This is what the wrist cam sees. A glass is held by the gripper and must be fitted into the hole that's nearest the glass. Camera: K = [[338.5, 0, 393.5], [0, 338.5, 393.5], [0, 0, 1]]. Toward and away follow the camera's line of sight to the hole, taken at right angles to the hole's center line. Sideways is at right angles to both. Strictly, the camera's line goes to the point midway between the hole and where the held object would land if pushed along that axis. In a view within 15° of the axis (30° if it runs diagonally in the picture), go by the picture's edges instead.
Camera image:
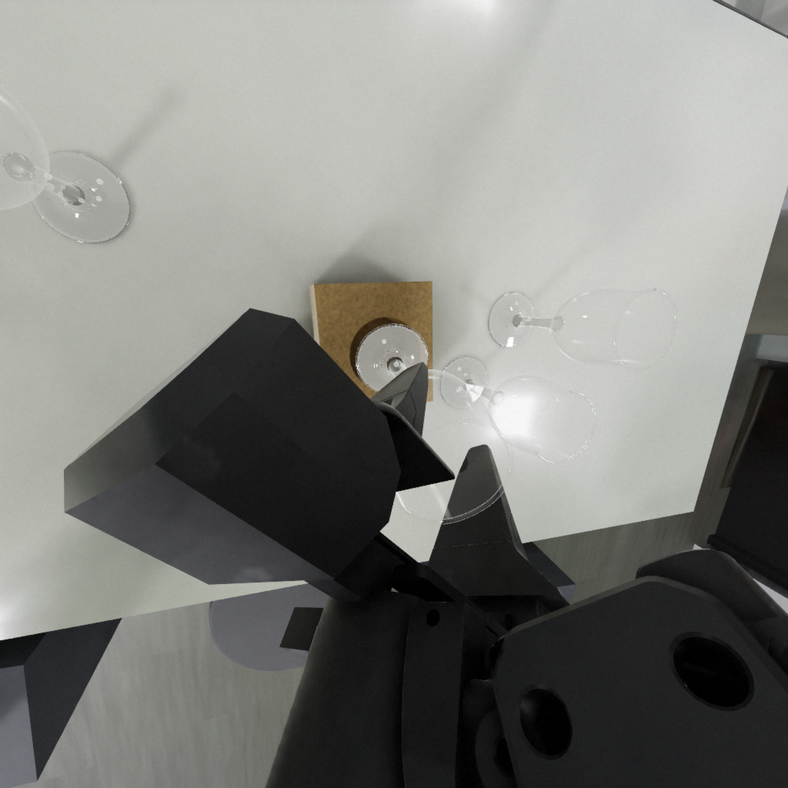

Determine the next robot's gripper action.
Swing the glass's back end 12 degrees toward the top of the picture, pivoting on its leading end. Shift the glass 1 mm toward the top of the picture and 3 mm toward the viewer. Then slide it straight in.

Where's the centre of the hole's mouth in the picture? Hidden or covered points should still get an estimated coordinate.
(386, 354)

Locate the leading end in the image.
(392, 359)

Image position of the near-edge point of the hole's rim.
(353, 337)

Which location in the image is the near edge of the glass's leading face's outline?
(359, 342)

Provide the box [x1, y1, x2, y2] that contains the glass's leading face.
[355, 323, 427, 393]

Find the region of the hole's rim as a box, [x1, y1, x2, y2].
[349, 317, 420, 390]

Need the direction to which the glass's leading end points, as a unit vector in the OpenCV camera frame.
[-0.17, -0.42, 0.89]

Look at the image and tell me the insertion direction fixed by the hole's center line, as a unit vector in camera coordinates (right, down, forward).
[-0.29, -0.25, 0.92]

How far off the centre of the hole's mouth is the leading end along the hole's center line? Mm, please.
Unclear from this far: roughly 0 to 27 mm. A closer look would help.

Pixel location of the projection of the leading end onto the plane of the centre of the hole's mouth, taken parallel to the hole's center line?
(388, 357)

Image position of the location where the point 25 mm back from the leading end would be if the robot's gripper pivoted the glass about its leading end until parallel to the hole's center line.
(402, 365)

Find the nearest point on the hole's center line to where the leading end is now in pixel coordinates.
(389, 356)
